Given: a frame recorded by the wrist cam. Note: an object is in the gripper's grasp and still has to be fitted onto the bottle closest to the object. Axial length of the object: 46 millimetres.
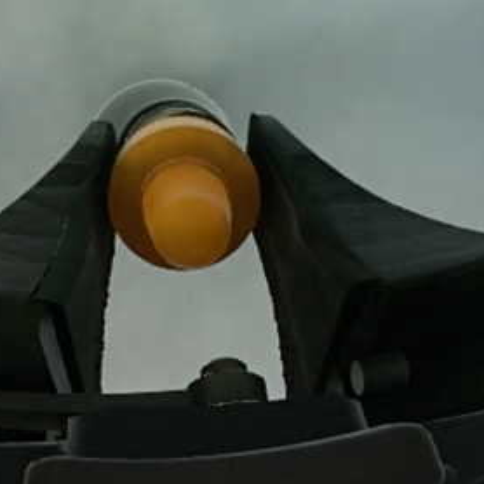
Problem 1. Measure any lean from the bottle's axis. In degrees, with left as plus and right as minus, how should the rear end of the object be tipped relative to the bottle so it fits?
-5.3°
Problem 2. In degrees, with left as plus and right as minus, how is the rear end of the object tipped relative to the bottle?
+5.3°
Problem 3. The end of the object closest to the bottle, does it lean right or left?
It leans right.
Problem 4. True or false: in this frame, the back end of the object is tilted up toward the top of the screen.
False
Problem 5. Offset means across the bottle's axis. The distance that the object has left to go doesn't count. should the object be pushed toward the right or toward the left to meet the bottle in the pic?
toward the right
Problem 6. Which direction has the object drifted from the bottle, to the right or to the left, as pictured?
It has drifted to the left.
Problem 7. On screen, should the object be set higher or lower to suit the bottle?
higher
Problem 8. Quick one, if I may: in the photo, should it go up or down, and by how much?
Up, 4 mm
